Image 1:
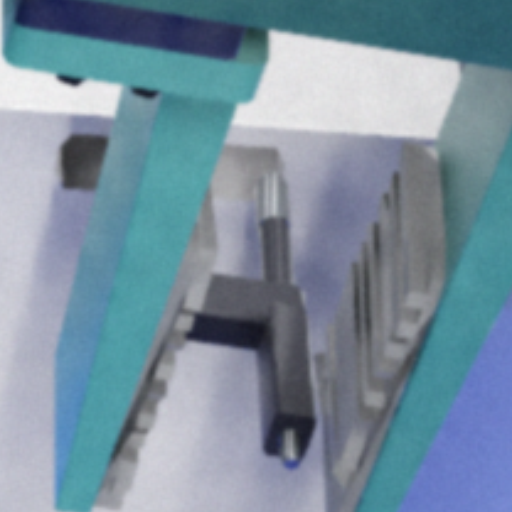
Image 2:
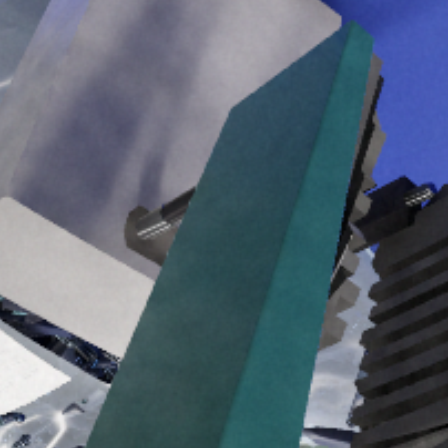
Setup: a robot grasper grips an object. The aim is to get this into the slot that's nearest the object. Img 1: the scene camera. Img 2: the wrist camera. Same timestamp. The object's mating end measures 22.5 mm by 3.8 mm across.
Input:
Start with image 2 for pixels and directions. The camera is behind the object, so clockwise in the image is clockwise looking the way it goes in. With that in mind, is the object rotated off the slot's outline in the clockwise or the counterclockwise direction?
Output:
It's rotated off in the clockwise direction.
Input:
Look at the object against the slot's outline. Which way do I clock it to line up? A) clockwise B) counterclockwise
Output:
B
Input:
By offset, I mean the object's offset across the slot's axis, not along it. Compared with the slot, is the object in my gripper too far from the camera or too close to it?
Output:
It's too close to the camera.
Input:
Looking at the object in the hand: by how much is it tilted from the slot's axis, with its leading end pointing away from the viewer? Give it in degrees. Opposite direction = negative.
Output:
-1
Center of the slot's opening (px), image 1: [169, 168]
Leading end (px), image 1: [195, 166]
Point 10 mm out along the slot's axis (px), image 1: [173, 223]
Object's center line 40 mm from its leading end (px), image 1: [209, 396]
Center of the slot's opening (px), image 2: [190, 258]
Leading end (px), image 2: [183, 261]
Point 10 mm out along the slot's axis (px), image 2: [223, 240]
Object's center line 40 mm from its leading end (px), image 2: [341, 176]
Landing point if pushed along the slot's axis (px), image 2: [174, 265]
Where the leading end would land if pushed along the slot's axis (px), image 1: [194, 151]
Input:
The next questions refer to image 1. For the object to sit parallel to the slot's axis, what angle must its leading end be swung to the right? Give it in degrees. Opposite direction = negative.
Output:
0
